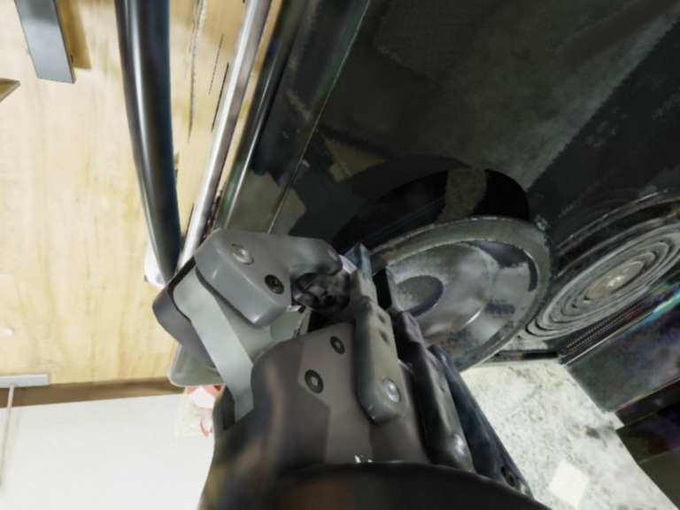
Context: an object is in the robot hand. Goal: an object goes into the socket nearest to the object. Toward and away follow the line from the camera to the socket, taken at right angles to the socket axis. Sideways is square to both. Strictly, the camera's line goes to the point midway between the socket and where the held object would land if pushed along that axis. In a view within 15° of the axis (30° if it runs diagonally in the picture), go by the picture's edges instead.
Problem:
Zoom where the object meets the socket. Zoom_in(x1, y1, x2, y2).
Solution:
zoom_in(200, 10, 620, 430)
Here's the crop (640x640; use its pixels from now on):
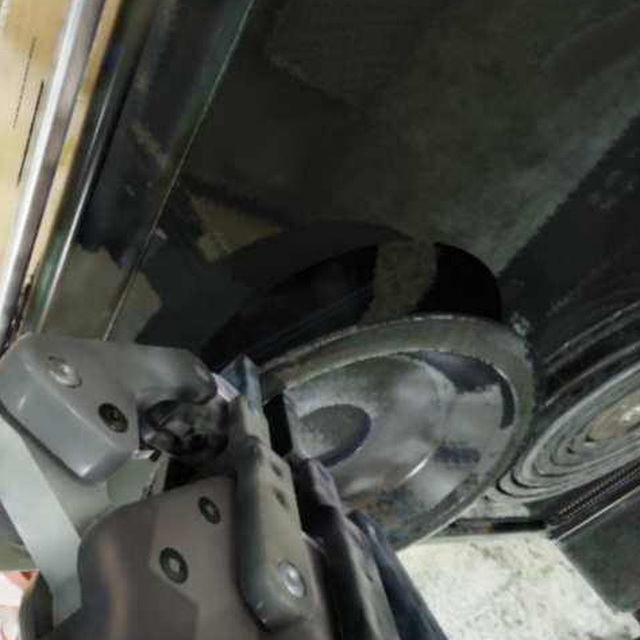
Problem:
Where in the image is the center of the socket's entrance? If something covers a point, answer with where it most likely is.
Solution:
(337, 395)
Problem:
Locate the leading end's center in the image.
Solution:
(319, 433)
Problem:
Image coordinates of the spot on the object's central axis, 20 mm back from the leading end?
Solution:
(335, 464)
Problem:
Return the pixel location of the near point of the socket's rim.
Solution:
(277, 282)
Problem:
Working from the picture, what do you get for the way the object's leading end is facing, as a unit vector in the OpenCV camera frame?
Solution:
[-0.23, -0.65, 0.72]
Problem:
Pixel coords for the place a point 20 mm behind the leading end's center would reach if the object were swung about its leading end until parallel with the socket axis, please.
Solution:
(337, 466)
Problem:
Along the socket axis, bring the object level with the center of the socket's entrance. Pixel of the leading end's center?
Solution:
(313, 422)
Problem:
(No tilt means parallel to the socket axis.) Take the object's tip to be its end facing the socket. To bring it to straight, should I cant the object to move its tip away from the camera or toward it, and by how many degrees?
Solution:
Tip toward the camera, 5°
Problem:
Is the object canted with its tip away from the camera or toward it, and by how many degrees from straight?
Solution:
Tip away from the camera, 5°
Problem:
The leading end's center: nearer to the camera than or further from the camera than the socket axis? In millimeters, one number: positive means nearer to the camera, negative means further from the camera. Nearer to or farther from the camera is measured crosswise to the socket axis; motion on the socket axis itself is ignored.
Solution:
-10.7
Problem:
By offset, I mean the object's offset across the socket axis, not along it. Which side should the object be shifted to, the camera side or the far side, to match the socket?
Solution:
The camera side, 10.7 mm.
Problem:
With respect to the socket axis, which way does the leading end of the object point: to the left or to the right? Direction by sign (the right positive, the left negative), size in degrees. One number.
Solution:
1
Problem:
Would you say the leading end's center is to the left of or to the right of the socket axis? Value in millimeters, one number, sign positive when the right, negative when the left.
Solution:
-17.0
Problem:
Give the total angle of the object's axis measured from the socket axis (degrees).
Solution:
5
